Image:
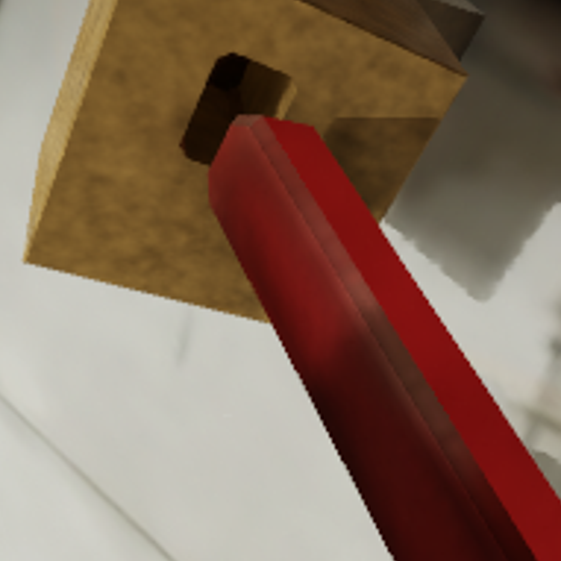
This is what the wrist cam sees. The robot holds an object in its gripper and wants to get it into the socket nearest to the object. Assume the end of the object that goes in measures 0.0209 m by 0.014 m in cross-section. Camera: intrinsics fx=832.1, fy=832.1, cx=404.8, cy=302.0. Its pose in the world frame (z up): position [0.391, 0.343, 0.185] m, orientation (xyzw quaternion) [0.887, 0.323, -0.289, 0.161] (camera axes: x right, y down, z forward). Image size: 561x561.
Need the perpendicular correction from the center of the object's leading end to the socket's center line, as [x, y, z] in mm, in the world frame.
[-1.2, 1.9, 2.1]

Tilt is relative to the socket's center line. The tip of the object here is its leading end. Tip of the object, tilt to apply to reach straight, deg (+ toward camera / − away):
-14°

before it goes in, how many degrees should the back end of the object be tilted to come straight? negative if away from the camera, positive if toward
+14°

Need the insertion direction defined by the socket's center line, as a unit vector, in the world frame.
[-0.87, 0.00, -0.49]

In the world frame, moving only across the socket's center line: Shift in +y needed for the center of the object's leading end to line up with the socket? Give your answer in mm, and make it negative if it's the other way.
+2

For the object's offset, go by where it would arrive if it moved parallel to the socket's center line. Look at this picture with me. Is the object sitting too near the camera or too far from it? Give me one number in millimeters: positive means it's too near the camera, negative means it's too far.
-3 mm

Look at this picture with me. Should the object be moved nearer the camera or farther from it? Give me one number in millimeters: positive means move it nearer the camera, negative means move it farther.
+3 mm

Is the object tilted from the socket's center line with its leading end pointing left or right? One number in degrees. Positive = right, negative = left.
-13
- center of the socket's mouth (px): (237, 117)
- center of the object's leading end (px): (250, 147)
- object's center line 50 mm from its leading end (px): (375, 365)
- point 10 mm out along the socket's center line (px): (243, 145)
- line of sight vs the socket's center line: 27°
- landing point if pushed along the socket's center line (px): (246, 131)
